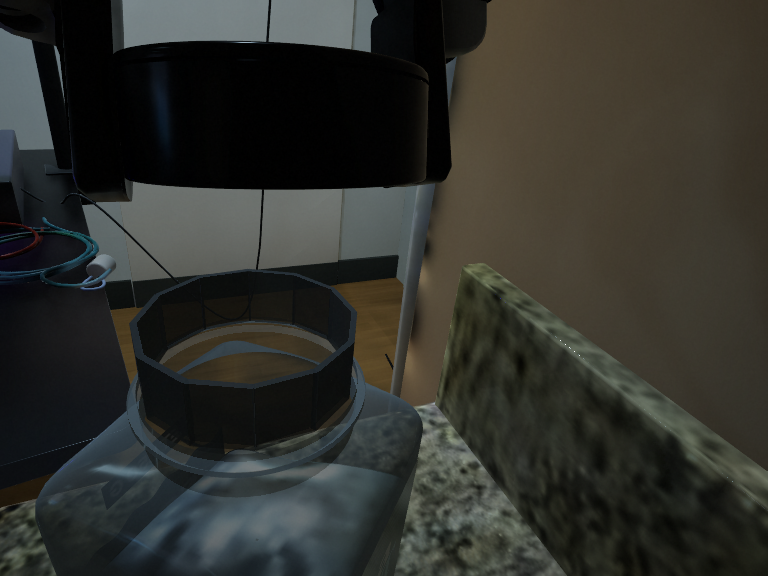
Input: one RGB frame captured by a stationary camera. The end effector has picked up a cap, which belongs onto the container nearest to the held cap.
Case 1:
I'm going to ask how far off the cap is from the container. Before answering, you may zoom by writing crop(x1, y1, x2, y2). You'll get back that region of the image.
crop(100, 10, 560, 470)
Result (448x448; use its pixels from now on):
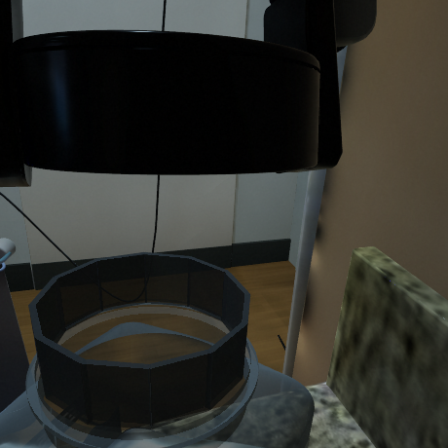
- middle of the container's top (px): (147, 299)

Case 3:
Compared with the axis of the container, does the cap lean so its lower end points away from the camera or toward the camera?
toward

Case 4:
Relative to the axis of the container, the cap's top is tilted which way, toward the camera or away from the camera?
away
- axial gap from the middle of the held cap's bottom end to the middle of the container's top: 33.3 mm
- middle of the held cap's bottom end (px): (178, 162)
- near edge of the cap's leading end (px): (184, 175)
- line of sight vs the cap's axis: 86°
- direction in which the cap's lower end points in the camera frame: [-0.02, 0.96, 0.29]
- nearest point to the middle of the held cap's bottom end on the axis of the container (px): (142, 158)
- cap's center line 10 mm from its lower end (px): (176, 109)

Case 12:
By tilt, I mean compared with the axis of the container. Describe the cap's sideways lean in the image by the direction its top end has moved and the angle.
Left, 2°

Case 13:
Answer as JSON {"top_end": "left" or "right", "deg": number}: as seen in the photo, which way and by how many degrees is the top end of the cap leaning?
{"top_end": "left", "deg": 2}

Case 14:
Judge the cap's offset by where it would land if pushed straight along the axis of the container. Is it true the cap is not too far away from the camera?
Yes

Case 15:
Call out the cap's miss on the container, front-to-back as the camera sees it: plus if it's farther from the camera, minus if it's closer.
-1.9 mm
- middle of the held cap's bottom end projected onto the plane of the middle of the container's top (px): (178, 303)
